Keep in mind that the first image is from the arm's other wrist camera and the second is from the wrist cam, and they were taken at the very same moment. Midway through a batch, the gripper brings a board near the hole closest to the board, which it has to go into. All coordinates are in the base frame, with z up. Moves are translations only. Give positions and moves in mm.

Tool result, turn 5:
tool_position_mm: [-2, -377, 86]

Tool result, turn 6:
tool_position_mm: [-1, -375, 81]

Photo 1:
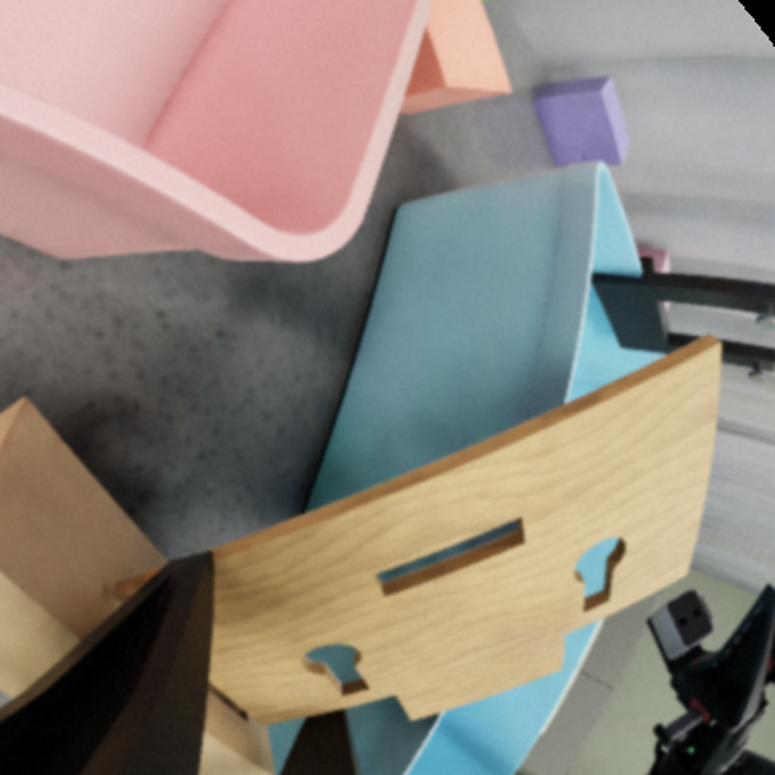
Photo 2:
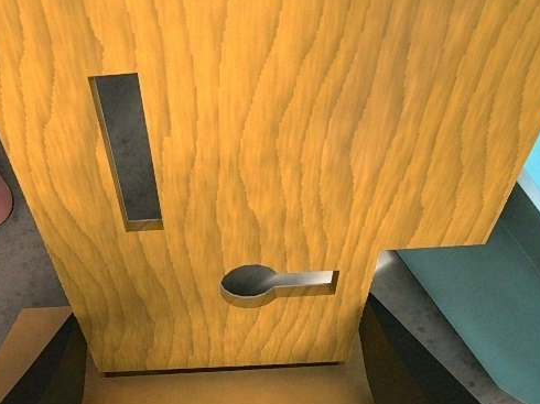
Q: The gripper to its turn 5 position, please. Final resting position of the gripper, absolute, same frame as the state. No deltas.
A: [-2, -377, 86]
